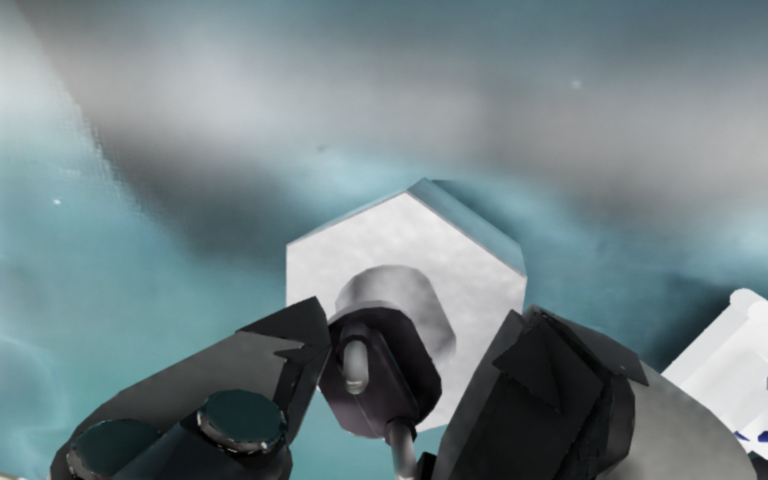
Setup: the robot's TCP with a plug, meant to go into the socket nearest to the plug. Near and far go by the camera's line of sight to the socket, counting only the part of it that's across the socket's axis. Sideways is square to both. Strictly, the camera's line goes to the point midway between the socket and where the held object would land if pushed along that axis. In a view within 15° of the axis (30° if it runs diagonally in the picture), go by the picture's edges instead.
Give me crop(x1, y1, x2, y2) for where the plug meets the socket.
crop(250, 150, 580, 480)
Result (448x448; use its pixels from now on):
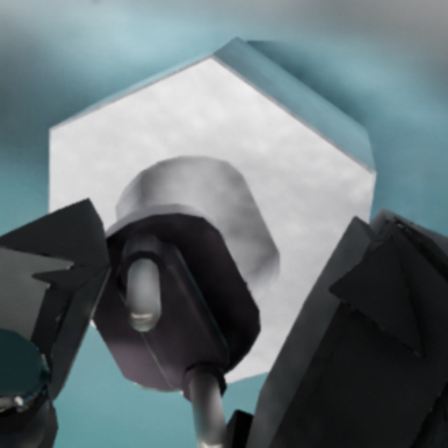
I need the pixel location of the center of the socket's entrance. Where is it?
(196, 238)
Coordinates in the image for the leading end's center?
(170, 288)
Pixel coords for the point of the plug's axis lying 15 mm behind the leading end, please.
(174, 333)
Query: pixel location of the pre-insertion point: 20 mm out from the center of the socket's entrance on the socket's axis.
(170, 289)
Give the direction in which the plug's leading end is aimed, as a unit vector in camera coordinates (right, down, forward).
[-0.06, -0.15, 0.99]
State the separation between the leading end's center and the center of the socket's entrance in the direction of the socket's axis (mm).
20 mm
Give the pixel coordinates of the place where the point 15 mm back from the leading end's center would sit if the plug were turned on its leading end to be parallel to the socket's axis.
(143, 340)
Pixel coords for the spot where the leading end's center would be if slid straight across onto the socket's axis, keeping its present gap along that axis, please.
(170, 289)
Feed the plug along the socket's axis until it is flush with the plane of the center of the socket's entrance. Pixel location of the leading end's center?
(196, 238)
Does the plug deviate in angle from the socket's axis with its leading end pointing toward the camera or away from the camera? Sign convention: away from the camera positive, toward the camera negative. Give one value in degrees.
12
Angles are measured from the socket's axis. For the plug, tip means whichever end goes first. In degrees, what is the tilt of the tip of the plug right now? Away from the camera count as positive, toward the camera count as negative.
+12°
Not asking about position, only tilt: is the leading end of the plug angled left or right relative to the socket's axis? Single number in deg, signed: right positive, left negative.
-13
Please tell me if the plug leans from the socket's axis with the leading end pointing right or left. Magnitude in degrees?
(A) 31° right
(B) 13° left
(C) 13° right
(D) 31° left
B
